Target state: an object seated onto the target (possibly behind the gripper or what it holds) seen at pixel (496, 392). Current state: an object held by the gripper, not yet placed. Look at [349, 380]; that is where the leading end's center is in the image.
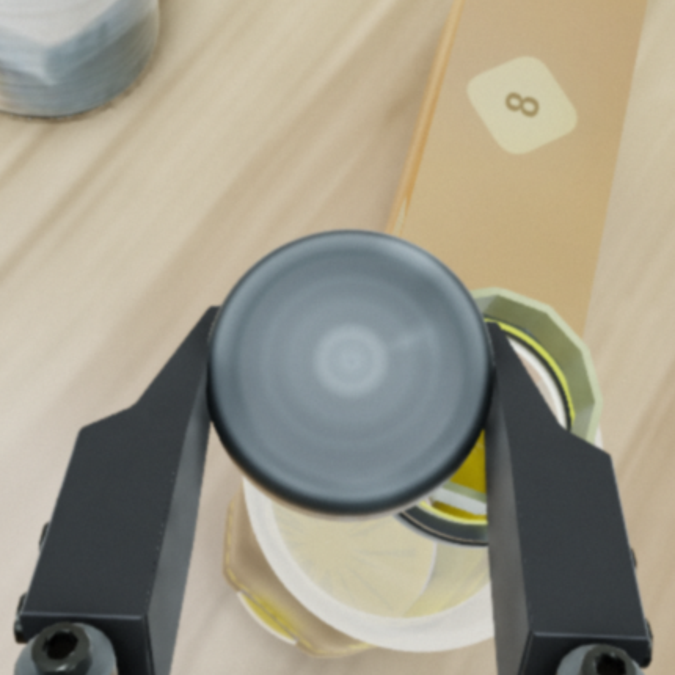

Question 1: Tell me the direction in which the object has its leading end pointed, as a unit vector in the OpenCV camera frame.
[-0.06, 0.29, 0.96]

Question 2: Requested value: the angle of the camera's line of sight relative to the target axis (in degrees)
21

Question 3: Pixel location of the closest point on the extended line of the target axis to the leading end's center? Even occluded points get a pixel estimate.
[507, 383]

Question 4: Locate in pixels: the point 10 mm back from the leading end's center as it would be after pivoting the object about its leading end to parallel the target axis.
[360, 362]

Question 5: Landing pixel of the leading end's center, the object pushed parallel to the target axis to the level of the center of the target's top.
[344, 390]

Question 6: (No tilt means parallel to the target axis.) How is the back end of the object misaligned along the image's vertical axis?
Tilted down

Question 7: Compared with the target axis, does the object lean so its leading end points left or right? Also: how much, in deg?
8° right

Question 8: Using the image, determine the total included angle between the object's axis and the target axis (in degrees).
8

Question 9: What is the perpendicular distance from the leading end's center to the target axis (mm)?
24
